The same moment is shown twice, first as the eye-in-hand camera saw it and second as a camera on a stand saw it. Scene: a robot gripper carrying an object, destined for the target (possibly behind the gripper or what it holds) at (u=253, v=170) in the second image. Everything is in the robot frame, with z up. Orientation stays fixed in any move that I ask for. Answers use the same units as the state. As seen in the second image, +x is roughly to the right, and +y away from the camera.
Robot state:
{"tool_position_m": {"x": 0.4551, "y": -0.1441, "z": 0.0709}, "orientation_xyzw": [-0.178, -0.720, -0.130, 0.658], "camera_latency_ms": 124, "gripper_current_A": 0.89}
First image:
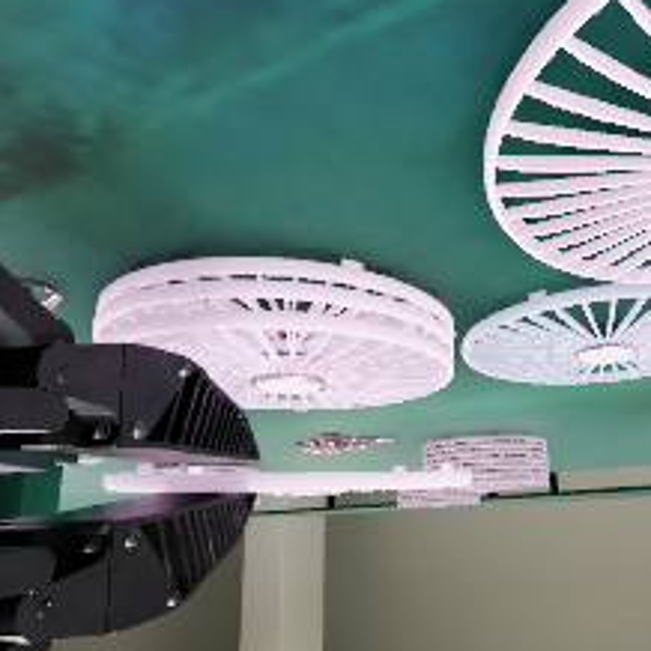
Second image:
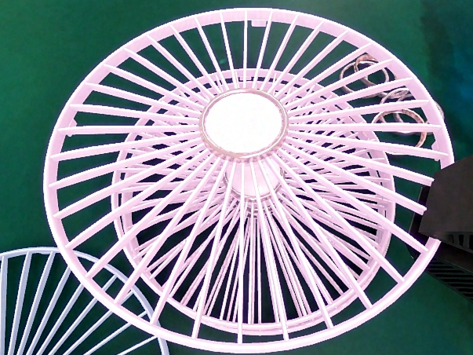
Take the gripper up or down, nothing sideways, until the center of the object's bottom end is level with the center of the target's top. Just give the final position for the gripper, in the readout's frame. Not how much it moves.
{"x": 0.4551, "y": -0.1441, "z": 0.0377}
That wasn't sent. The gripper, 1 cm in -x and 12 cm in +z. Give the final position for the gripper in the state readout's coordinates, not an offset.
{"x": 0.4451, "y": -0.1441, "z": 0.1909}
